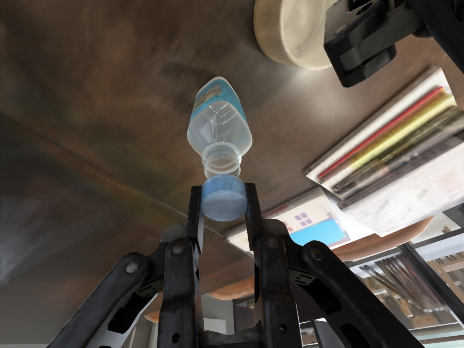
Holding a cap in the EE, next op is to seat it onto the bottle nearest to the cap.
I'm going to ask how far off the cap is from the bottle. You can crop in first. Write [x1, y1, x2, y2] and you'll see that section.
[160, 120, 260, 220]
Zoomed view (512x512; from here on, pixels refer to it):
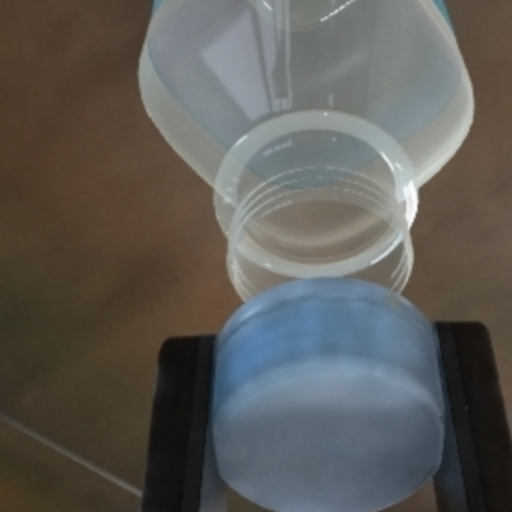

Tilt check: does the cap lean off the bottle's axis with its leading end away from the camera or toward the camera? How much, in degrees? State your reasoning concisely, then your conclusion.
If it were straight, the cap would be seen about 47° from end-on
It's seen about 45° from end-on
Its rear end leans 47 - 45 = 2° toward the camera, so its leading end points away from the camera
Final answer: 2 deg away

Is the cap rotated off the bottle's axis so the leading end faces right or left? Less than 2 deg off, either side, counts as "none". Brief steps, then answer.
Leading end at (327, 361)
10 mm back along its center line: (329, 416)
If it were straight, that would be at (331, 418)
The difference has a component of 1.8 px left
At about 7.75 px/mm, that's 1.8 / 7.75 = 0.2 mm
Its rear end leans asin(0.2 / 10) = 1° that way, so its leading end points right
Final answer: none

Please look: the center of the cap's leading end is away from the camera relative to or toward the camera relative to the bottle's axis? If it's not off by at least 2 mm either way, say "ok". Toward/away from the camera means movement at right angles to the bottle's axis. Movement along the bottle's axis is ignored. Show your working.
Leading end at (327, 361), bottle at (321, 268)
Gap along the axis ≈ 12.7 mm
Pushed straight on, it lands at (323, 298)
Its miss has a component of 30.4 px away from the camera
Scale that way ≈ 5.07 px/mm
Offset = 30.4 / 5.07 = 6.0 mm
Final answer: away
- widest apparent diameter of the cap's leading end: 225 px
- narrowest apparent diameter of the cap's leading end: 160 px
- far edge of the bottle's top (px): (325, 334)
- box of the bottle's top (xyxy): [228, 193, 413, 333]
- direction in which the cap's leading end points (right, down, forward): [-0.06, -0.63, 0.78]
